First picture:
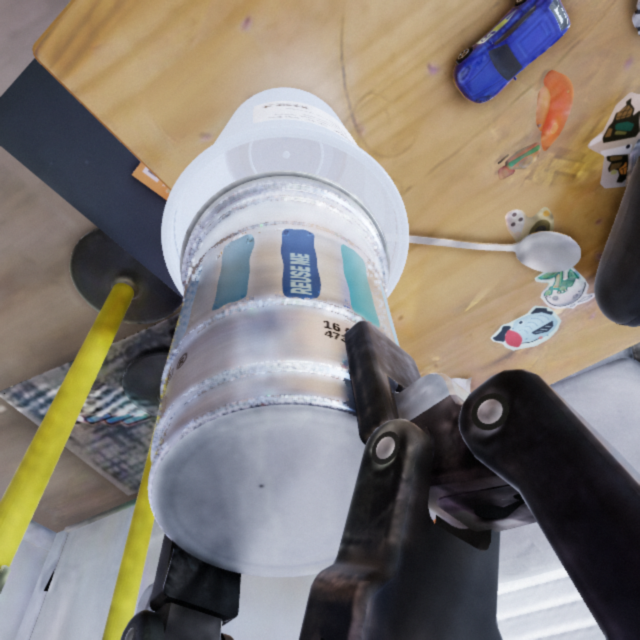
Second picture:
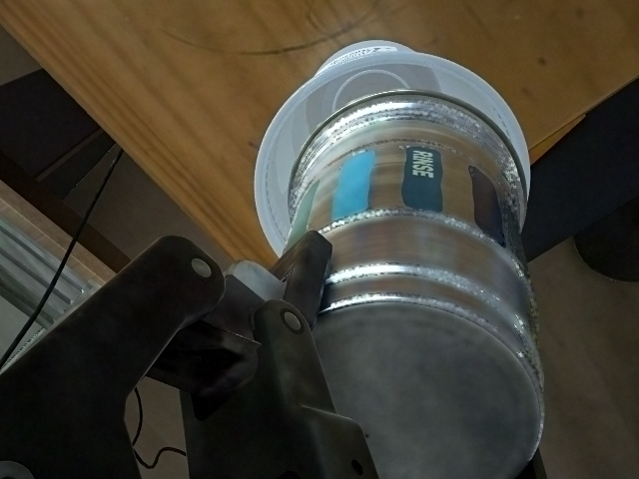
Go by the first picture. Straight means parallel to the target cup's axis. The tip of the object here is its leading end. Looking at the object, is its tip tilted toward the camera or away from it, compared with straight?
away

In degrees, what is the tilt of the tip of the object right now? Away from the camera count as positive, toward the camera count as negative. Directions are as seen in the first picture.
+6°

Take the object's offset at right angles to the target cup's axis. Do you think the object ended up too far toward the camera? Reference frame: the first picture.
No

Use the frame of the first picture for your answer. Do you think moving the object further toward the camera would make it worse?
No
